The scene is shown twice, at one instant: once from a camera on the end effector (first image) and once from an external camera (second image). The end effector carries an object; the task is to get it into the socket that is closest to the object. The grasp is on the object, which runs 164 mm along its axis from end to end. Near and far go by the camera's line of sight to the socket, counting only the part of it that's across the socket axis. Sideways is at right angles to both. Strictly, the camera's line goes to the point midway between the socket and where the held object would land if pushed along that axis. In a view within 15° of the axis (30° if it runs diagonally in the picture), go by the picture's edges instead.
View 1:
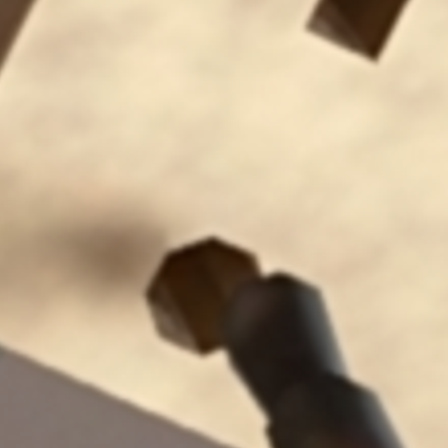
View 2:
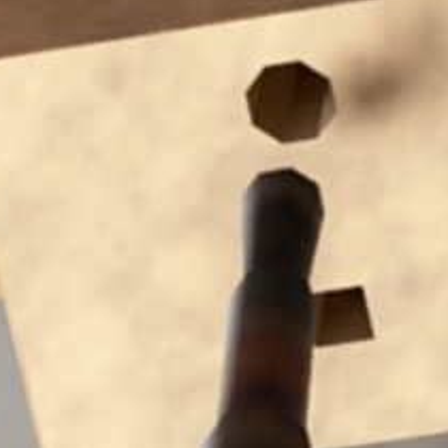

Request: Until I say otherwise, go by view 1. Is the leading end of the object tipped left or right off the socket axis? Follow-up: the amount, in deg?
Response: right, 1°
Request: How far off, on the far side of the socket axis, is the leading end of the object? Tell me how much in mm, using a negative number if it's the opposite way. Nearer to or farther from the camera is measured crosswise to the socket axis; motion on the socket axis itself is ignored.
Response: -2
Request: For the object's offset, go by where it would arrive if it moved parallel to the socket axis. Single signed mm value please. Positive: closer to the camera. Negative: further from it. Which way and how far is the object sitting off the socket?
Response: 2
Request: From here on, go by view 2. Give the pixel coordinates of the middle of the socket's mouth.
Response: (291, 102)
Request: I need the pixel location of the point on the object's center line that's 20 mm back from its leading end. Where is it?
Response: (273, 304)
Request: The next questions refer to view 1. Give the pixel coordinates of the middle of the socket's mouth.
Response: (207, 296)
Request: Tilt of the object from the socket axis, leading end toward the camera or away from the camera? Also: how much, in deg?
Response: away, 2°
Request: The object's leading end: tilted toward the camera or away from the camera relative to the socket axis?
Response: away
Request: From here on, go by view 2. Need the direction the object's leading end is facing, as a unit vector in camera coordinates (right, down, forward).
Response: [0.08, -0.42, 0.90]
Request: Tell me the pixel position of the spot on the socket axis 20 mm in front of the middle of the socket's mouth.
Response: (272, 203)
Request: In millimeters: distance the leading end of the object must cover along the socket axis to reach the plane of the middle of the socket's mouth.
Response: 13 mm
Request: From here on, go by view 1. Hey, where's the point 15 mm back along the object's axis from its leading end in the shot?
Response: (312, 403)
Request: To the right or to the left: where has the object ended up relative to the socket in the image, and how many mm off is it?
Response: To the right, 3 mm
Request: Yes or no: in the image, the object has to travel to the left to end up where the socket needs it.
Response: Yes
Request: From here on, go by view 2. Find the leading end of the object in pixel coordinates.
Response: (283, 199)
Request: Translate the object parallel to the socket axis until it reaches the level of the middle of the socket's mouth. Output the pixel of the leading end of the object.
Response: (294, 136)
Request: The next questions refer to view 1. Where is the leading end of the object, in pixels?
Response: (271, 321)
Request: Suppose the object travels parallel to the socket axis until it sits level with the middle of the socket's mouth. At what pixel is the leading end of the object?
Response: (235, 254)
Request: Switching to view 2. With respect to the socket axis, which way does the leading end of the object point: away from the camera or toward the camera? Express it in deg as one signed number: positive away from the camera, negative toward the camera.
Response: 0
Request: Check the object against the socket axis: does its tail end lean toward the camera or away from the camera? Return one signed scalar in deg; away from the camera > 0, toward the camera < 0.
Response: 0
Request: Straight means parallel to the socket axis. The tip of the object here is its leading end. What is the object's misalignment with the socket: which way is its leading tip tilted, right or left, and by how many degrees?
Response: Left, 2 degrees
